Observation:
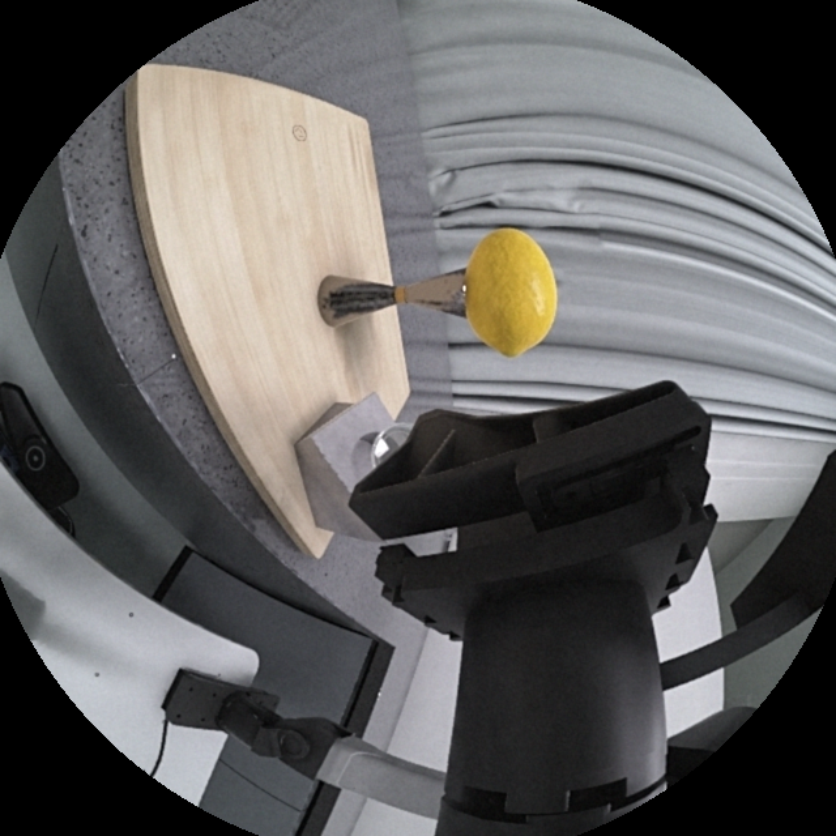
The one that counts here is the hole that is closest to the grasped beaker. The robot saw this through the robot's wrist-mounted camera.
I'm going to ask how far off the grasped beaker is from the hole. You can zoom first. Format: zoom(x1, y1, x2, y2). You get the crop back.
zoom(310, 390, 450, 530)
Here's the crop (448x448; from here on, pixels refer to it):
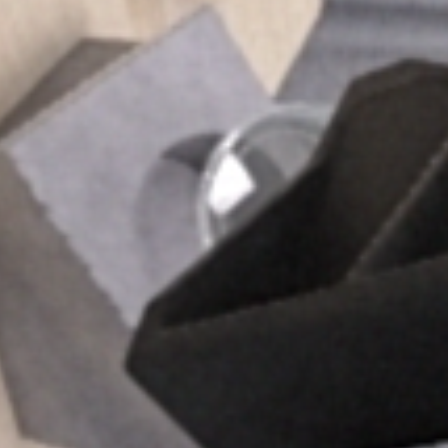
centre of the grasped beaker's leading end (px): (282, 204)
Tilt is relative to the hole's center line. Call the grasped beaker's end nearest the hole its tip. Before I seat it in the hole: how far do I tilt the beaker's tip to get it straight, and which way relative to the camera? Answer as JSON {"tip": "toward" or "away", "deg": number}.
{"tip": "toward", "deg": 7}
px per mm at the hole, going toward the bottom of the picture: 4.4
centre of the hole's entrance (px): (225, 234)
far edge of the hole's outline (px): (303, 213)
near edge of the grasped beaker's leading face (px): (194, 222)
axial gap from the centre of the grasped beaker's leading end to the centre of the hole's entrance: 24.1 mm
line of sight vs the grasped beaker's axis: 35°
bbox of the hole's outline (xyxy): [134, 132, 306, 338]
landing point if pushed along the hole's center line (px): (216, 221)
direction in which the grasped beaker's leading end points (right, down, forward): [-0.61, -0.04, 0.79]
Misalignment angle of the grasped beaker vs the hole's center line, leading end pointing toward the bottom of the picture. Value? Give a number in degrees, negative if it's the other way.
-16
